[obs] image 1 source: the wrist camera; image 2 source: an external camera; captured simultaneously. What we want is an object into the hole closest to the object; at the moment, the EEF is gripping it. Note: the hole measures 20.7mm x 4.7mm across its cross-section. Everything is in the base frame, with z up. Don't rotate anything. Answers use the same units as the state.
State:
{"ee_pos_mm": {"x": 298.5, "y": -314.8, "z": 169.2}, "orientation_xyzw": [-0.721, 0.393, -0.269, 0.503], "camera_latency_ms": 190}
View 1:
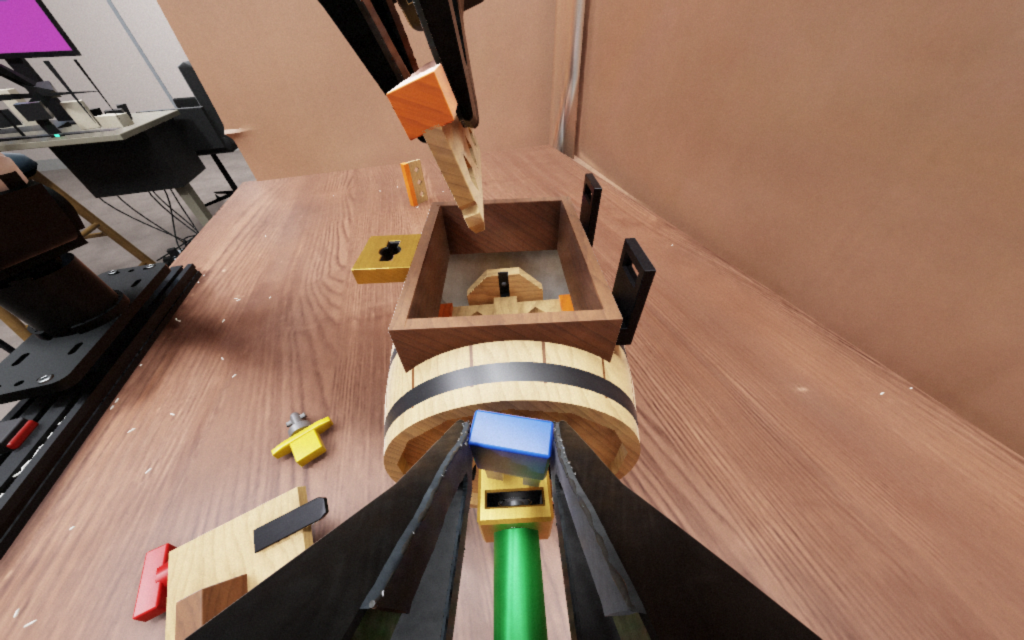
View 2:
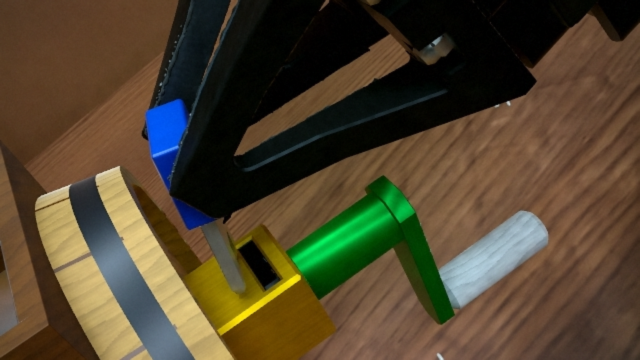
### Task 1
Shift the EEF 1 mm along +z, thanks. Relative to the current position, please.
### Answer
{"x": 0.0, "y": 0.0, "z": 1.0}
